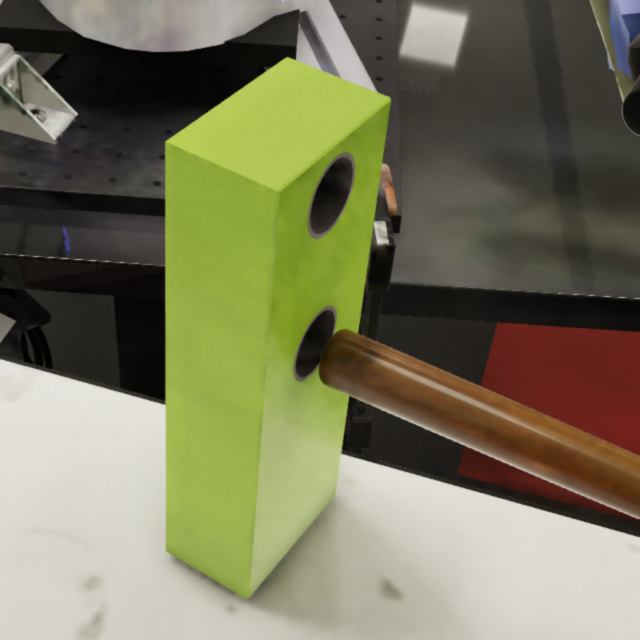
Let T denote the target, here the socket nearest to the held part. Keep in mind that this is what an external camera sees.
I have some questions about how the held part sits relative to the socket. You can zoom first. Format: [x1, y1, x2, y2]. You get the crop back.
[240, 270, 530, 560]
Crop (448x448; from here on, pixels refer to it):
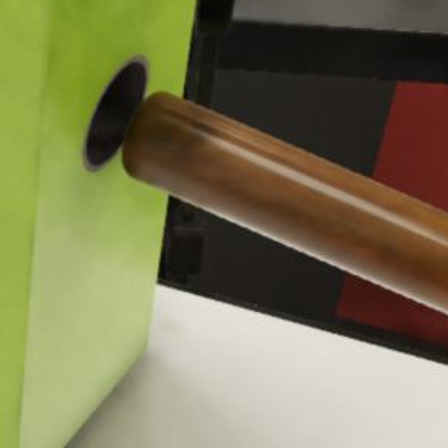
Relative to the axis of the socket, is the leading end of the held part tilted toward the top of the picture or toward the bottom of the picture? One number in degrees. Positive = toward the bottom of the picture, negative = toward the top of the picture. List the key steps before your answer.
Leading end at (138, 130)
50 mm back along its center line: (393, 242)
If it were straight, that would be at (392, 254)
The difference has a component of 11.6 px toward the top of the picture
At about 6.01 px/mm, that's 11.6 / 6.01 = 1.9 mm
Its rear end leans asin(1.9 / 50) = 2° that way, so its leading end points toward the bottom of the picture
Answer: 2
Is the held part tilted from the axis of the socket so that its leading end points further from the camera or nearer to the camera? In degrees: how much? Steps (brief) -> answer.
If it were straight, the held part would be seen about 70° from end-on
It's seen about 68° from end-on
Its rear end leans 70 - 68 = 2° nearer to the camera, so its leading end points further from the camera
Answer: Further, 2°
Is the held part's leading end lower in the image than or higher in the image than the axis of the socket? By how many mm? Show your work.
Leading end at (138, 130), socket at (116, 114)
Gap along the axis ≈ 5.1 mm
Pushed straight in, it lands at (114, 118)
Its miss has a component of 4.8 px toward the bottom of the picture
Scale that way ≈ 5.64 px/mm
Offset = 4.8 / 5.64 = 0.9 mm
Answer: Lower, 0.9 mm
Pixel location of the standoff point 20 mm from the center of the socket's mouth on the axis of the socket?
(213, 161)
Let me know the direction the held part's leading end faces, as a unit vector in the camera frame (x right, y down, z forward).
[-0.84, -0.36, 0.40]
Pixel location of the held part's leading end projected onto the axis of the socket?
(141, 125)
